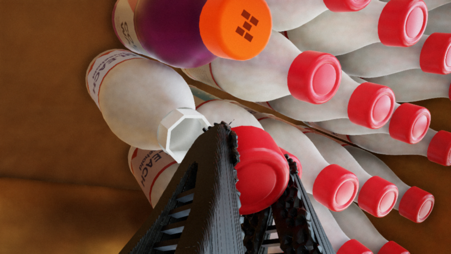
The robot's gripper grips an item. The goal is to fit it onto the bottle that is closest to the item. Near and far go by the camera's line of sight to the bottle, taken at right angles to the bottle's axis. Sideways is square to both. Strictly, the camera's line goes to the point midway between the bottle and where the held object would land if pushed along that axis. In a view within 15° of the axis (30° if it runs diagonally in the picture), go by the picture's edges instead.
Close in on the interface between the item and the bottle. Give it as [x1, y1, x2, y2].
[150, 70, 310, 230]
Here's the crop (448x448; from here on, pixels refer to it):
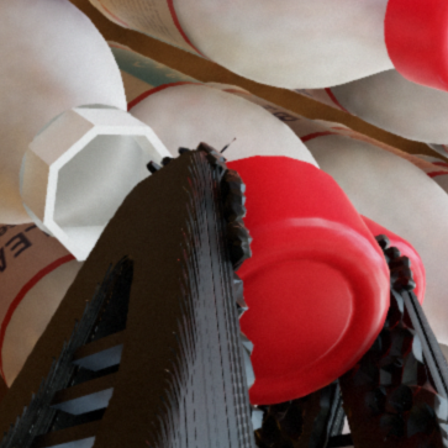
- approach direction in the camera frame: [-0.49, -0.29, 0.82]
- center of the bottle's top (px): (114, 193)
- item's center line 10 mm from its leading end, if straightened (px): (293, 282)
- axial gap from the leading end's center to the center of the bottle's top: 31 mm
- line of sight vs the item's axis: 40°
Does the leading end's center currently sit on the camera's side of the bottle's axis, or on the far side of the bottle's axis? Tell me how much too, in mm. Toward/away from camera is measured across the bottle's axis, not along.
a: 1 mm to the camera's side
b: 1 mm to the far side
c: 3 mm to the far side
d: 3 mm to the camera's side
c
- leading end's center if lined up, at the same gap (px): (209, 272)
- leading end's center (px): (250, 251)
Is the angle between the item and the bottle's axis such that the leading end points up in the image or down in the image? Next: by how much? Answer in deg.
up, 18°
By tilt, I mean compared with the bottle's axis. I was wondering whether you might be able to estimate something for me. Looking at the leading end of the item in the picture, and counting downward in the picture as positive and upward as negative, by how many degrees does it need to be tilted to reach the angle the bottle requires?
+18°
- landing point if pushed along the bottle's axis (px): (148, 178)
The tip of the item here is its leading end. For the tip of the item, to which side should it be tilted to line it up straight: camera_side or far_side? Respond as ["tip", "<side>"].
["tip", "camera_side"]
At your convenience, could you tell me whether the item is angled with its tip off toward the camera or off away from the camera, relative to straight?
Away
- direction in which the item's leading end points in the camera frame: [-0.24, -0.49, 0.84]
